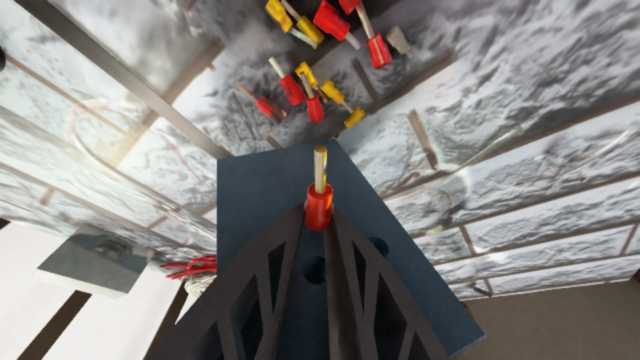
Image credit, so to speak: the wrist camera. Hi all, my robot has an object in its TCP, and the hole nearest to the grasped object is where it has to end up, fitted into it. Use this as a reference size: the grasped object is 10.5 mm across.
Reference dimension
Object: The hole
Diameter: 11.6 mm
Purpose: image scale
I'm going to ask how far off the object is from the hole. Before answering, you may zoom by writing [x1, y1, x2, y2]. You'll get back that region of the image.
[230, 120, 450, 340]
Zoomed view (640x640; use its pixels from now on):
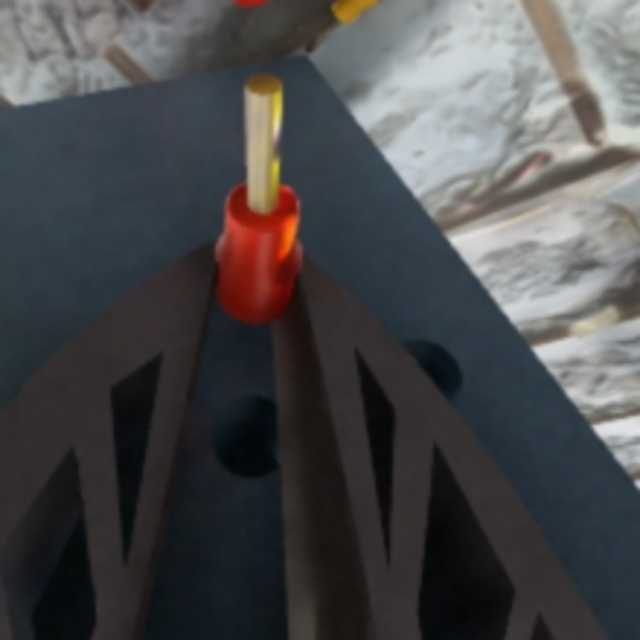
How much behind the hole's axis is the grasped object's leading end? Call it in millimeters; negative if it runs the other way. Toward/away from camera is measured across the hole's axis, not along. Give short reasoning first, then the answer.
Leading end at (256, 289), hole at (251, 434)
Gap along the axis ≈ 21.5 mm
Pushed straight in, it lands at (253, 370)
Its miss has a component of 63.7 px away from the viewer
Scale that way ≈ 6.45 px/mm
Offset = 63.7 / 6.45 = 9.9 mm
=> 9.9
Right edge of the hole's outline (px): (292, 436)
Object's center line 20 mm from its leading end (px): (264, 181)
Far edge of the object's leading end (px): (257, 257)
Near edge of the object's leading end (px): (254, 325)
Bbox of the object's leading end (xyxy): [216, 258, 296, 325]
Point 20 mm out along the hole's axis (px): (254, 365)
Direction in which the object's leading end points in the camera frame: [-0.05, 0.72, 0.69]
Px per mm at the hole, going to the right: 6.9
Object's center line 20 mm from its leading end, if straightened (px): (260, 180)
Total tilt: 1°
